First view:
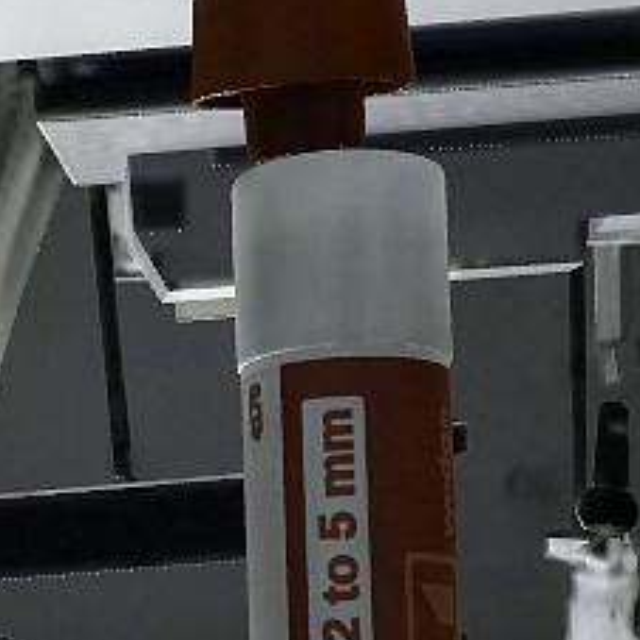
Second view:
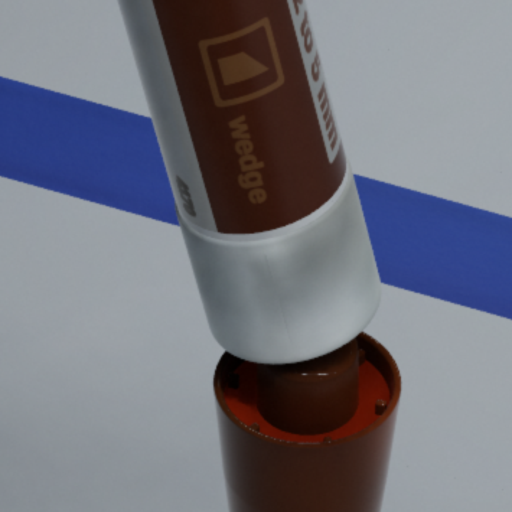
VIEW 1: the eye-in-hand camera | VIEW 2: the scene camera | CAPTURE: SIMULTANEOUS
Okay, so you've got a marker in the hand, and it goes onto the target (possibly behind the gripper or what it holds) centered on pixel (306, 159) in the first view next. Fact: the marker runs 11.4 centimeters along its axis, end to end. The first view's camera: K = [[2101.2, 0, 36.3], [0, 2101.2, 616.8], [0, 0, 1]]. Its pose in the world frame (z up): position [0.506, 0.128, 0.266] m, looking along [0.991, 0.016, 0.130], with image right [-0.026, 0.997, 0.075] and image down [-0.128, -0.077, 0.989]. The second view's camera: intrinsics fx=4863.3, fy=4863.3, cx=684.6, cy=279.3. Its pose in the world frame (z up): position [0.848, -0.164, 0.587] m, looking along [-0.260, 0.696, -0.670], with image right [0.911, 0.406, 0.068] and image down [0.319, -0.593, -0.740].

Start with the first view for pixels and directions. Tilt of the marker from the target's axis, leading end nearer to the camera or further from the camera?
Further

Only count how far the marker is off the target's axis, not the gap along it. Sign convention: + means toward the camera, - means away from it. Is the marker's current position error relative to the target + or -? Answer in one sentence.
The error is +.

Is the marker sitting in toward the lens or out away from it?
in

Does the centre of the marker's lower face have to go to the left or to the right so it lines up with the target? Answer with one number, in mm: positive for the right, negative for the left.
-2.5
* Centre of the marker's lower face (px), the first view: (337, 180)
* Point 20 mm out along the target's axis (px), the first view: (320, 394)
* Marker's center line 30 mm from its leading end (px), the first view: (350, 533)
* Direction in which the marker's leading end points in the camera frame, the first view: [-0.02, -1.00, 0.09]
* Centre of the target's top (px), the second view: (308, 342)
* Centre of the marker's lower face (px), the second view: (295, 307)
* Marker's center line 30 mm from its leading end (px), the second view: (231, 73)
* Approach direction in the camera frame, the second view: [-0.07, 0.74, 0.67]
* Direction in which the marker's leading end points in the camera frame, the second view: [0.16, 0.76, 0.63]
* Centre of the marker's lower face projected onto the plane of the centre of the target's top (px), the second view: (295, 322)
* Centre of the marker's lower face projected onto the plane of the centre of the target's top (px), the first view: (335, 155)

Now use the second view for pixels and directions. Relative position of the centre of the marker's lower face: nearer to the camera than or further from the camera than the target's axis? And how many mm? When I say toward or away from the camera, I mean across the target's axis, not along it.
Further, 3.0 mm

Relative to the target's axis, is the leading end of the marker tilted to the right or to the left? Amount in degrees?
Right, 13°

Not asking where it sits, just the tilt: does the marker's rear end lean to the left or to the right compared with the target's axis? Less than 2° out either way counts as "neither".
Left
